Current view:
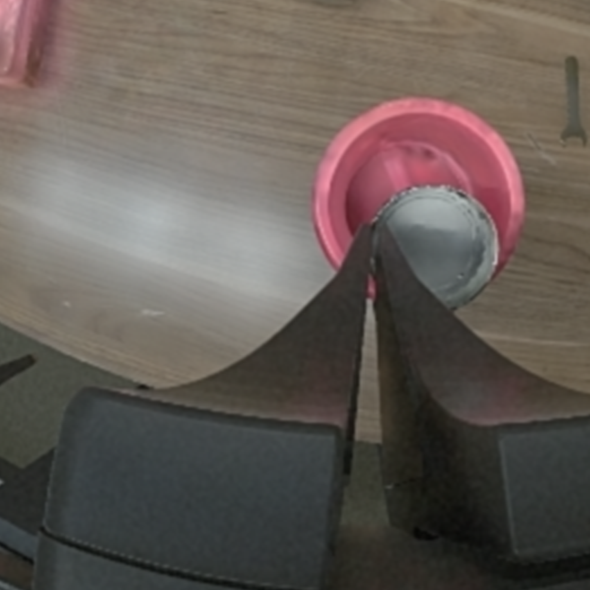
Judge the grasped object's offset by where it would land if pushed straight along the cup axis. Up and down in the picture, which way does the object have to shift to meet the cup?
Up
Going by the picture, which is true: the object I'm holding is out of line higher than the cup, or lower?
lower
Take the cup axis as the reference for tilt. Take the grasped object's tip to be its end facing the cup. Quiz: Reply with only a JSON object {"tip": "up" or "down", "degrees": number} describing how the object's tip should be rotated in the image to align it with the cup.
{"tip": "down", "degrees": 6}
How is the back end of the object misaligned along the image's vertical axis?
Tilted down
